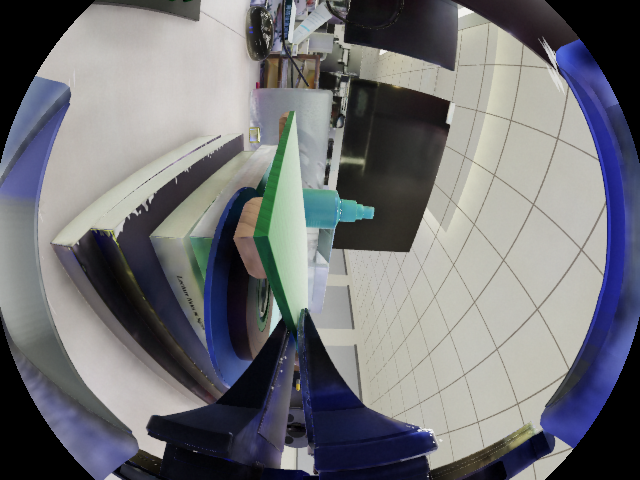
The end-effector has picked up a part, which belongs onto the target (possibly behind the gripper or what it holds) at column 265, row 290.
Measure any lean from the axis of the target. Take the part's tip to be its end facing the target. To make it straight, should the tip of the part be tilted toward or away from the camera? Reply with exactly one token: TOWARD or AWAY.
TOWARD
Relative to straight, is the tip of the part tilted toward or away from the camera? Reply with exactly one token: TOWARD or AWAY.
AWAY
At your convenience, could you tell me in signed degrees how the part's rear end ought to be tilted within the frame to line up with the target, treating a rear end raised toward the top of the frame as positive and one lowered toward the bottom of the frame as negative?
-6.4°
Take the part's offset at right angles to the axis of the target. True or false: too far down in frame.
False
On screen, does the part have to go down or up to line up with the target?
Down
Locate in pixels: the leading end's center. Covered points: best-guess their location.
(284, 239)
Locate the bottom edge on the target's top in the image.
(263, 357)
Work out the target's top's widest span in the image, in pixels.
145 px
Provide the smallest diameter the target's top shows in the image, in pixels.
26 px
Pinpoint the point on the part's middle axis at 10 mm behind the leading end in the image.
(300, 238)
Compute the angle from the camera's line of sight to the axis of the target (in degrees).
80.4°
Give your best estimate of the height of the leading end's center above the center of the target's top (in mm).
11.1 mm
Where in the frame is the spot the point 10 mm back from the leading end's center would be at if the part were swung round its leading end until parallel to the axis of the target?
(300, 240)
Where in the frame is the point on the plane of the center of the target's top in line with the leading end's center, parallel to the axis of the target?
(267, 238)
